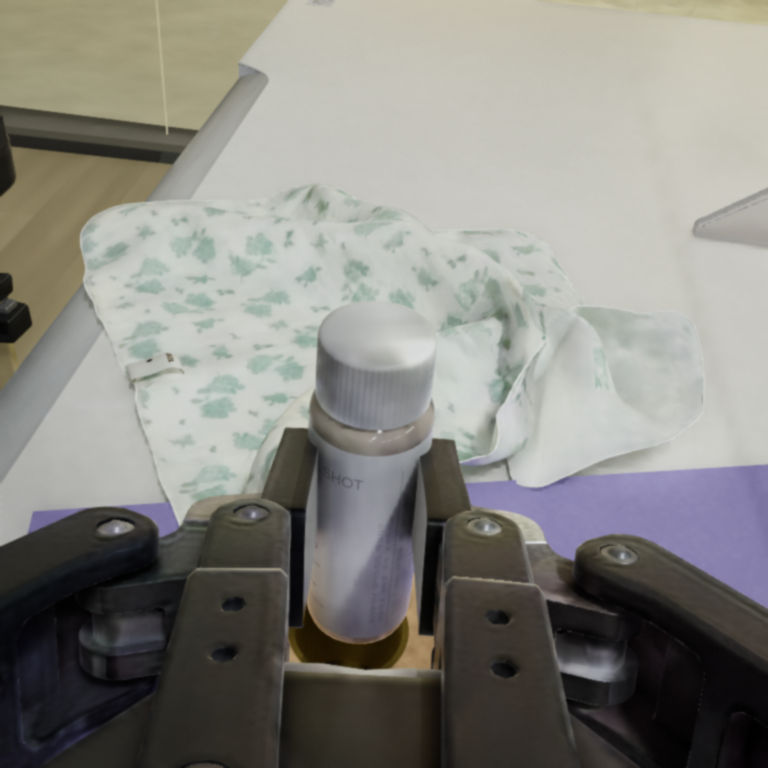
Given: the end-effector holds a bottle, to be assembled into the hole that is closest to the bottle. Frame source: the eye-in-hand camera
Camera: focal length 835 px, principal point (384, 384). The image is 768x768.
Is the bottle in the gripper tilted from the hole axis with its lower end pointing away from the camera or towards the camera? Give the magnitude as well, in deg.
1 degree away
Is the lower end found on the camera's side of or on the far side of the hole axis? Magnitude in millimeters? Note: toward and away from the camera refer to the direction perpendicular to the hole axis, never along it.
3.0 mm to the camera's side
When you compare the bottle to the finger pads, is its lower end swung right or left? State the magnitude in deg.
0 degrees
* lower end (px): (357, 603)
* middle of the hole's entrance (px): (348, 627)
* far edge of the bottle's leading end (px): (360, 563)
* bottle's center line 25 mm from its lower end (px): (362, 532)
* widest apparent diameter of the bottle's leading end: 100 px
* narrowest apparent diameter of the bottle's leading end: 83 px
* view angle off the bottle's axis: 36 degrees
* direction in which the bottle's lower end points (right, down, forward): [-0.07, 0.78, 0.63]
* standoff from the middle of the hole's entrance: 13.7 mm
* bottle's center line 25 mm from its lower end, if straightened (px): (364, 531)
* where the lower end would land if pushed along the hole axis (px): (354, 638)
